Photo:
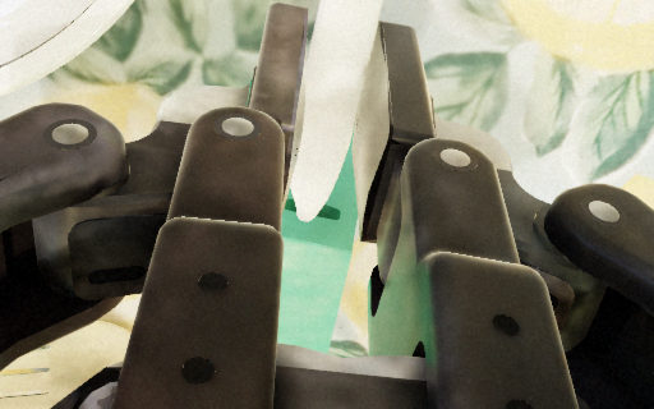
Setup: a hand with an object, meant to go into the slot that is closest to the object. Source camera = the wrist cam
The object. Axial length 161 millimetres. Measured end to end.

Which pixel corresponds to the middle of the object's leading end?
[305, 217]
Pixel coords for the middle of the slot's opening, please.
[312, 208]
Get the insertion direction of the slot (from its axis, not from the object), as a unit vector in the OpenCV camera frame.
[-0.15, 0.77, 0.62]
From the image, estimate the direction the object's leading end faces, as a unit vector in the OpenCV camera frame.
[-0.15, 0.68, 0.72]
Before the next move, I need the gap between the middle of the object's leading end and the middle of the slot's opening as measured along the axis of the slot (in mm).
7 mm
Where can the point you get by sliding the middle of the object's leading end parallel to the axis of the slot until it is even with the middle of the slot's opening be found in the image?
[301, 241]
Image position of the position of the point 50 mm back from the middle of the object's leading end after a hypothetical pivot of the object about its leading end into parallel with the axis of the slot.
[342, 8]
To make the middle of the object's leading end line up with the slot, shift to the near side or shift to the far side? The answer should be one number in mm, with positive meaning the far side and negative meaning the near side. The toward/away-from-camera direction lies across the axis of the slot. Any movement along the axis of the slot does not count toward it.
13
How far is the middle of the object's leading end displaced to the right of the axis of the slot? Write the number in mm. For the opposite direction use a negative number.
-1
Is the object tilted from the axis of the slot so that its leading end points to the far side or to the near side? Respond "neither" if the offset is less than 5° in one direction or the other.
Far side
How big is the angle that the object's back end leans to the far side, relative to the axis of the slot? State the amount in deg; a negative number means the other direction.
-8
